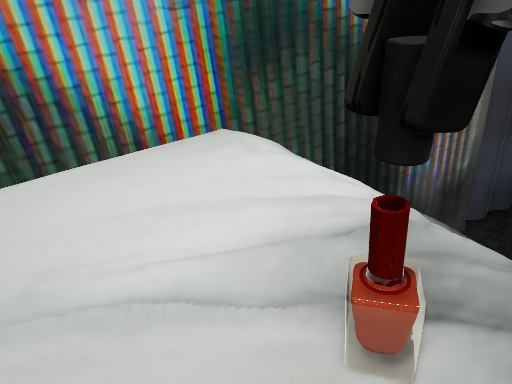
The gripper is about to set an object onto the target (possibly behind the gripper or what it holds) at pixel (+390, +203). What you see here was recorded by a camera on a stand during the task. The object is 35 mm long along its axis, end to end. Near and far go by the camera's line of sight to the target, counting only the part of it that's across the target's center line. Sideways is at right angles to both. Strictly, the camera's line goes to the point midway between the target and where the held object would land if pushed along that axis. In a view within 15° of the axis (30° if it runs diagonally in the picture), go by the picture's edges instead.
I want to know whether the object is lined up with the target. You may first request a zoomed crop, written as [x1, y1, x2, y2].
[232, 0, 512, 280]
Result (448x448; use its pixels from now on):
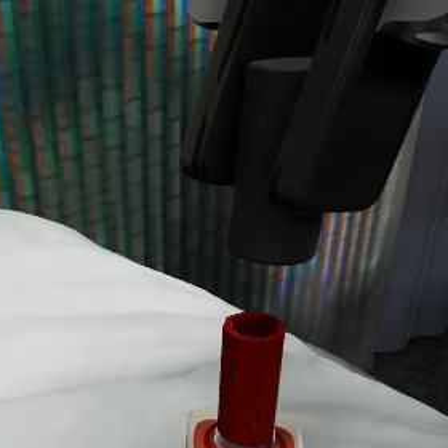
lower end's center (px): (270, 248)
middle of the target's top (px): (254, 325)
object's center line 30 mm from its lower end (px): (295, 90)
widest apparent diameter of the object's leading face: 90 px
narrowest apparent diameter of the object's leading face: 32 px
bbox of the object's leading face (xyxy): [226, 233, 316, 266]
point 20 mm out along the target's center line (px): (261, 235)
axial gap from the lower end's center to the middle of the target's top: 15 mm
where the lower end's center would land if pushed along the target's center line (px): (263, 314)
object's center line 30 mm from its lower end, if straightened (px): (284, 90)
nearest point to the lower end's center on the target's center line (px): (259, 258)
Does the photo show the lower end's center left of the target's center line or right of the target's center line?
right
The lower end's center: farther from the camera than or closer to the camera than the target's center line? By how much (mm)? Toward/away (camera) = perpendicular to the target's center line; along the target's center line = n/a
farther, 5 mm
